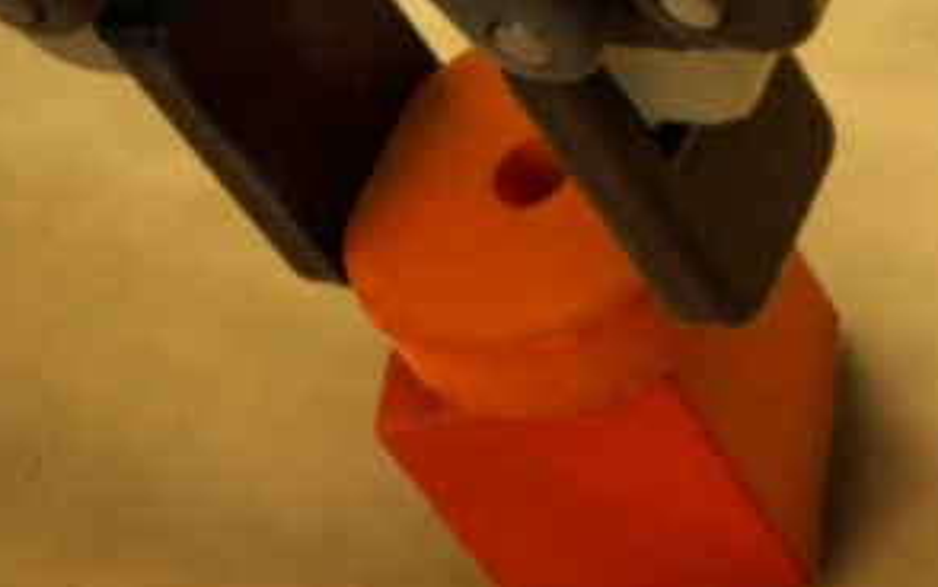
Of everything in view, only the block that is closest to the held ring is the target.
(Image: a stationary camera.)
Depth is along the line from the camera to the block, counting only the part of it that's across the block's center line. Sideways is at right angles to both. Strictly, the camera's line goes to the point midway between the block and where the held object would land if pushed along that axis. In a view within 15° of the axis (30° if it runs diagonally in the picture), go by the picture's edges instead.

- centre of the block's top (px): (540, 256)
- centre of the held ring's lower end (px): (587, 239)
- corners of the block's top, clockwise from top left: (424, 149), (707, 86), (669, 374), (366, 434)
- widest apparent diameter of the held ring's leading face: 430 px
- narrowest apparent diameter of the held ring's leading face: 302 px
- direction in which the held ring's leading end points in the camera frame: [0.36, 0.60, 0.72]
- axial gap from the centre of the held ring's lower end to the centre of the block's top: 2 mm
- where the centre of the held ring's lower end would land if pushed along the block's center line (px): (595, 252)
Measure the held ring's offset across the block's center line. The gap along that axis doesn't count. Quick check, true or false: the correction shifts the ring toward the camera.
False
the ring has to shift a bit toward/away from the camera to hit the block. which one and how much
away, 4 mm
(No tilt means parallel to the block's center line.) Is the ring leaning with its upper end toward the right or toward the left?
Its upper end is leaning toward the left.
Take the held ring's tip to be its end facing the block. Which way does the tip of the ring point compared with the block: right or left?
Right
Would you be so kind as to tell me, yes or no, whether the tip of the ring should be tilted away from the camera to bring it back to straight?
No
